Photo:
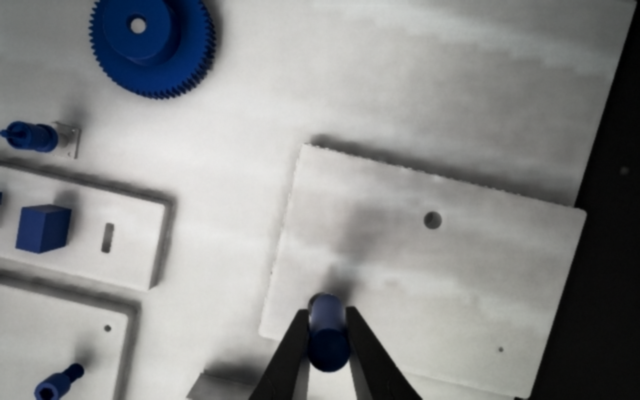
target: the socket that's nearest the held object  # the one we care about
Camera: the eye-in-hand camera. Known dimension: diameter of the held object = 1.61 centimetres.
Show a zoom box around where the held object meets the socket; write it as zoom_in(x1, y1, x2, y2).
zoom_in(280, 270, 400, 390)
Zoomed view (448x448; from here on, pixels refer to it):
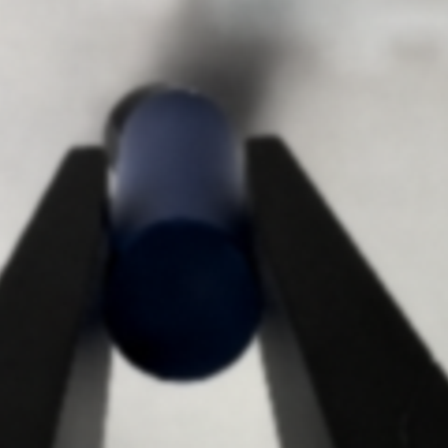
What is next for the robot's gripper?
Swing the held object's rear end 7° away from the camera, pivoting on its leading end. Shift the held object 2 mm left. Then push it straight in.
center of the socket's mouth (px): (163, 140)
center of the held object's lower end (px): (178, 146)
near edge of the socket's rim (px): (163, 82)
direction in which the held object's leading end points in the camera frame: [0.02, 0.03, 1.00]
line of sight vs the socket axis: 23°
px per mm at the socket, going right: 7.1
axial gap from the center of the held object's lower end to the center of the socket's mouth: 2 mm
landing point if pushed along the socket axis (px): (178, 139)
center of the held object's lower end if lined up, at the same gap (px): (163, 148)
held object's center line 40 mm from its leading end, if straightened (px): (179, 307)
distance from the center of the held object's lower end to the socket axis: 2 mm
